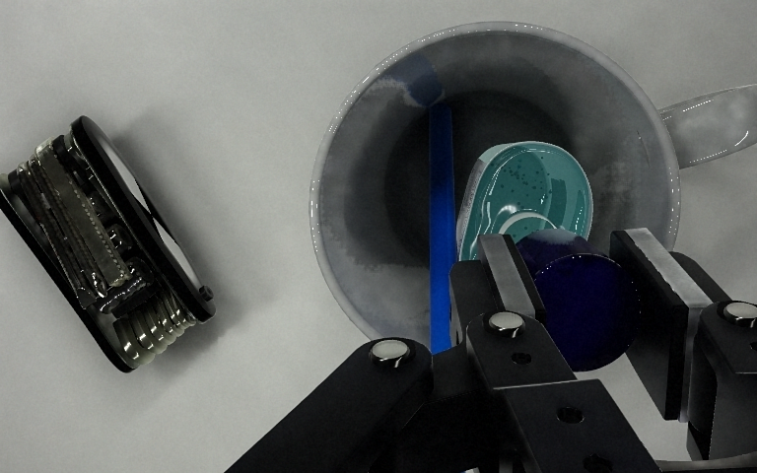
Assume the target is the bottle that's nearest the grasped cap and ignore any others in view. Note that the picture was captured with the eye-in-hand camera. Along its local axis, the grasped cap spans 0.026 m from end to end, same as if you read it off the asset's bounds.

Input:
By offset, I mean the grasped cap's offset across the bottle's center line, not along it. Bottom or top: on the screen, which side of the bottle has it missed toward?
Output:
bottom
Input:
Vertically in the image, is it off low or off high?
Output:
Low
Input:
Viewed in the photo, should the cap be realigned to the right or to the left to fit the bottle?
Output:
Left
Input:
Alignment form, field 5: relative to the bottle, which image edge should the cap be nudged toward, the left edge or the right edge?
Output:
Left edge
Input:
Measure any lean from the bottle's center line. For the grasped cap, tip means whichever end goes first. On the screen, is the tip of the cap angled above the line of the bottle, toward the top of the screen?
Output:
Yes
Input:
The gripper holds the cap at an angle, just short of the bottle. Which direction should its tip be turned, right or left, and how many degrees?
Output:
Right, 6 degrees
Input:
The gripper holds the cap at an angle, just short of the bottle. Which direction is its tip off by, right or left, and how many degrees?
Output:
Left, 6 degrees
